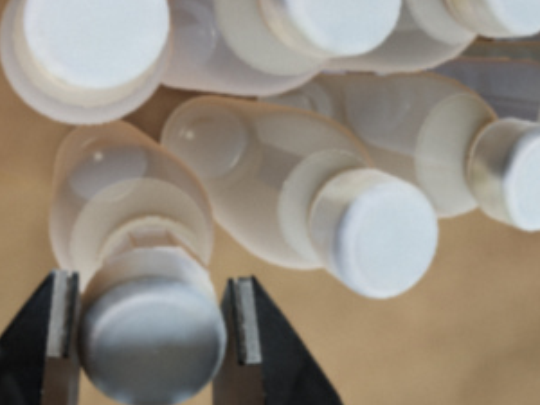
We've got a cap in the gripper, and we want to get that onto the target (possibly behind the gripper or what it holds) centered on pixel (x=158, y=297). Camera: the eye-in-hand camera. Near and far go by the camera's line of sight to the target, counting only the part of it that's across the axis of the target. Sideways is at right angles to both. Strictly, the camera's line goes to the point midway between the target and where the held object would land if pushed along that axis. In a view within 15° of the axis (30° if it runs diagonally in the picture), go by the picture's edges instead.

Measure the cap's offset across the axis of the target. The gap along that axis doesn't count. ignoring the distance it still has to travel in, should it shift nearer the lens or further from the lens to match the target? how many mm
nearer the lens, 1 mm
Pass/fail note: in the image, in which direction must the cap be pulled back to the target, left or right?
Right
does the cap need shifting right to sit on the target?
yes
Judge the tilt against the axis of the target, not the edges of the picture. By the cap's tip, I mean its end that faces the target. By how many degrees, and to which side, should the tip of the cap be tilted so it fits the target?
6.4° to the left
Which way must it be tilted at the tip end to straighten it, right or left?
left
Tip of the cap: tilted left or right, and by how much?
Right by 6.4°
